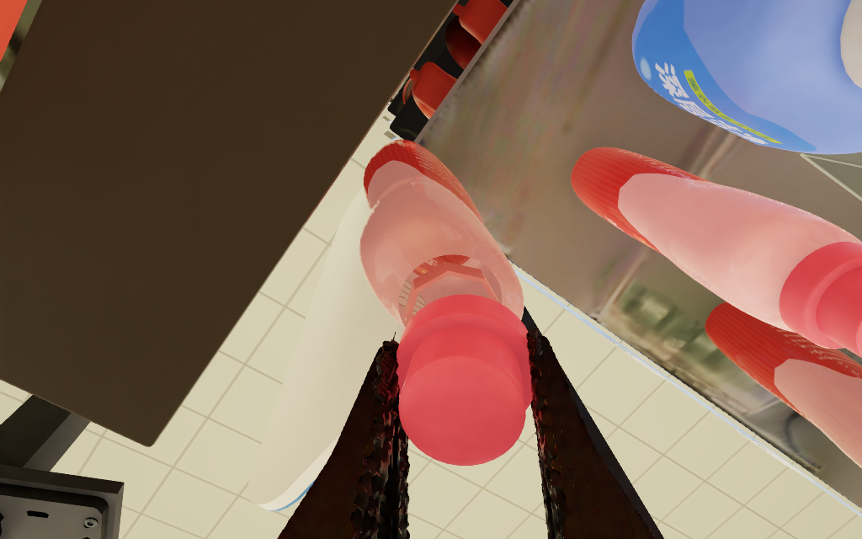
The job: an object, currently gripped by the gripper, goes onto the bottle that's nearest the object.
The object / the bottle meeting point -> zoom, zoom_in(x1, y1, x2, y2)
zoom_in(310, 170, 600, 460)
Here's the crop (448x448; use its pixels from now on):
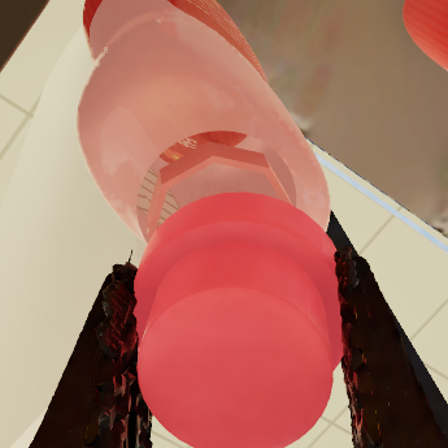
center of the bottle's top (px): [222, 224]
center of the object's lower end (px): [240, 291]
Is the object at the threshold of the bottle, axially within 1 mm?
no
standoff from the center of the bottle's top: 25.6 mm
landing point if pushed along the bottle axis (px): [221, 223]
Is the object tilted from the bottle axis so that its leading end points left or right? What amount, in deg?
right, 9°
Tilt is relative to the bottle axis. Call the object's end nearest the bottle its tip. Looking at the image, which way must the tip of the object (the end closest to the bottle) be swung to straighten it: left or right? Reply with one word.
left
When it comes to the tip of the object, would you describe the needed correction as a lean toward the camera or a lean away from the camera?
Toward
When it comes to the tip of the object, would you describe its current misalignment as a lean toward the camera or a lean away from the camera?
Away
